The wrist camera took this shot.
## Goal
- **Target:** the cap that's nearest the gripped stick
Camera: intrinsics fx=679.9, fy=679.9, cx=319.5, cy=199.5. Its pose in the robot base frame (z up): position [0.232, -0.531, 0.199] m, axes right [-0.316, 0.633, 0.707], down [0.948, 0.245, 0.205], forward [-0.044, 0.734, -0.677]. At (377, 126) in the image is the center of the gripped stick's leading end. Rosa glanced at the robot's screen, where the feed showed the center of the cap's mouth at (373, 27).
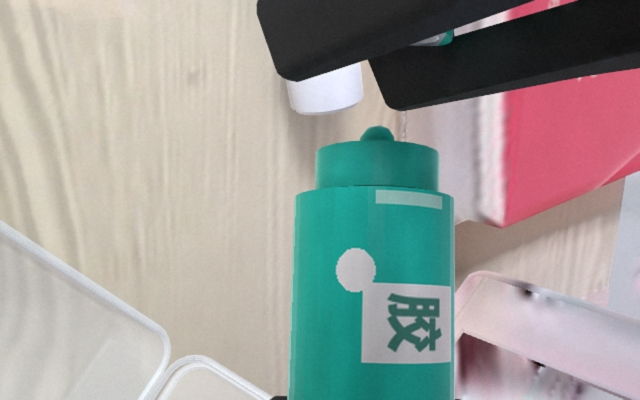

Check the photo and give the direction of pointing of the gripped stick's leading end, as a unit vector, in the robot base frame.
[-0.95, -0.11, -0.29]
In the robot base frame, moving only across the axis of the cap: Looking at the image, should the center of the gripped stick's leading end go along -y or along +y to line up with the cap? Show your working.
Move right ≈ -3.6 mm, along [-0.13, 0.63, 0.76]
Move to the far side ≈ 0.2 mm, along [-0.13, 0.75, -0.65]
y: -3.6 × 0.63 + 0.2 × 0.75 = -2.1 mm
=> -y
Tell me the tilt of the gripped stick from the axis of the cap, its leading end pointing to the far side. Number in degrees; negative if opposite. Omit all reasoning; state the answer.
13
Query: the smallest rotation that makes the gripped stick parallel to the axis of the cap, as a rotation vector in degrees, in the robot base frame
[-3, 16, 4]
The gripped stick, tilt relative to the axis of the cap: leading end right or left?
Left
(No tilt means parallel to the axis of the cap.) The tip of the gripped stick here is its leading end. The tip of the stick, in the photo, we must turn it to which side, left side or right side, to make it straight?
right
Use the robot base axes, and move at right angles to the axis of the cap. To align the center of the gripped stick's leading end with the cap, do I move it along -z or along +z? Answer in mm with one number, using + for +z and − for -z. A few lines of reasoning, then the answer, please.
Move right ≈ -3.6 mm, along [-0.13, 0.63, 0.76]
Move to the far side ≈ 0.2 mm, along [-0.13, 0.75, -0.65]
z: -3.6 × 0.76 + 0.2 × -0.65 = -2.9 mm
=> -2.9
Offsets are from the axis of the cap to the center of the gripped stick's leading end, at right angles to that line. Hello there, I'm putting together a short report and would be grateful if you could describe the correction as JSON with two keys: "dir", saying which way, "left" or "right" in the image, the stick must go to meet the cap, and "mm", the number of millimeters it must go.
{"dir": "left", "mm": 3.6}
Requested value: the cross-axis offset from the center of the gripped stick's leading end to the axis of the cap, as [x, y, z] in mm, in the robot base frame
[0.4, -2.1, -2.9]
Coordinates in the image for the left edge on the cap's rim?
(308, 16)
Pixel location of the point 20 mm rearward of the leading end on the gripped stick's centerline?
(375, 249)
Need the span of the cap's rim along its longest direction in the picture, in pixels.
131
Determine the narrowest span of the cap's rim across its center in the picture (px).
24
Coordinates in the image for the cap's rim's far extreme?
(372, 38)
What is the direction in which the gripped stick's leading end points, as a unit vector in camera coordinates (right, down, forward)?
[0.02, -0.99, 0.16]
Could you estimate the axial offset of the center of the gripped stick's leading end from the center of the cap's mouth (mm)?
15.2
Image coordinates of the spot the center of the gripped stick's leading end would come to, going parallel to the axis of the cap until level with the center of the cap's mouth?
(395, 31)
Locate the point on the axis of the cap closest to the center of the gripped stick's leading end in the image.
(355, 122)
